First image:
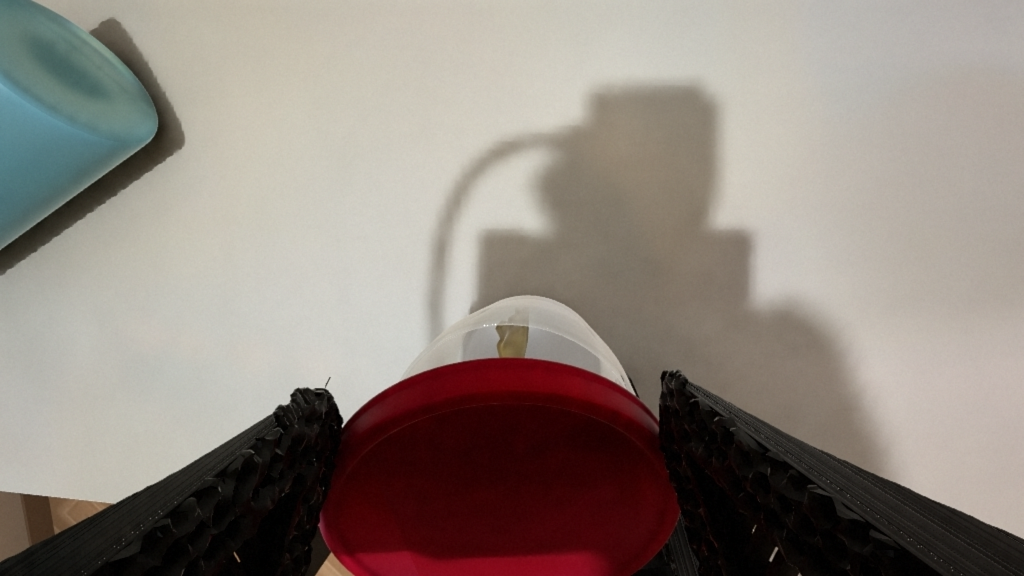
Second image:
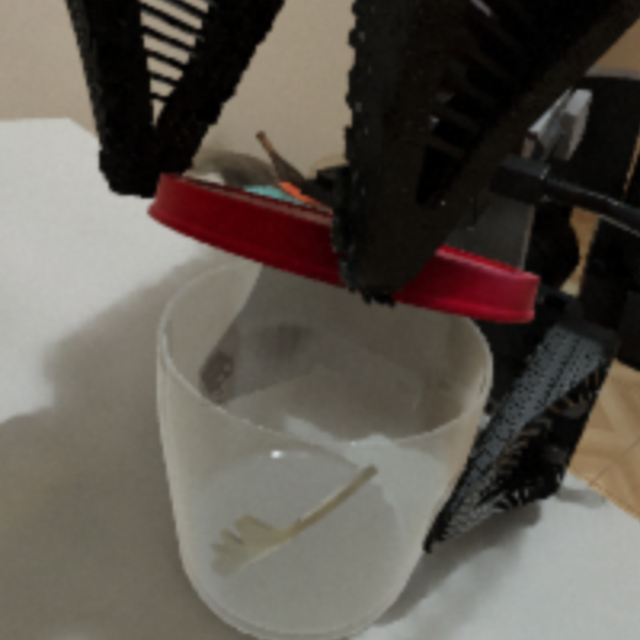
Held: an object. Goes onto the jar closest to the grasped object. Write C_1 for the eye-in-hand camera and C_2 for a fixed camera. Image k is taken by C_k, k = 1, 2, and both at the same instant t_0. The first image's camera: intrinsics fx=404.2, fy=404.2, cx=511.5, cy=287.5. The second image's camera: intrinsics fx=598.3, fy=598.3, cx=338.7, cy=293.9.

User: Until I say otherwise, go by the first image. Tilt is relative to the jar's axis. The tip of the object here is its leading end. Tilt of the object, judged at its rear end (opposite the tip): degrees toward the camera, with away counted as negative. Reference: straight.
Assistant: -18°

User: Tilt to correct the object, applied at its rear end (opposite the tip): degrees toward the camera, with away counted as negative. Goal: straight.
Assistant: 18°

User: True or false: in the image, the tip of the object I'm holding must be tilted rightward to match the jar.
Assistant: True

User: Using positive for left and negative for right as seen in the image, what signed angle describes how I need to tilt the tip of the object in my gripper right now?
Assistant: -12°

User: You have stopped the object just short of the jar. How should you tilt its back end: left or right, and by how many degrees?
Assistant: Left, 12°
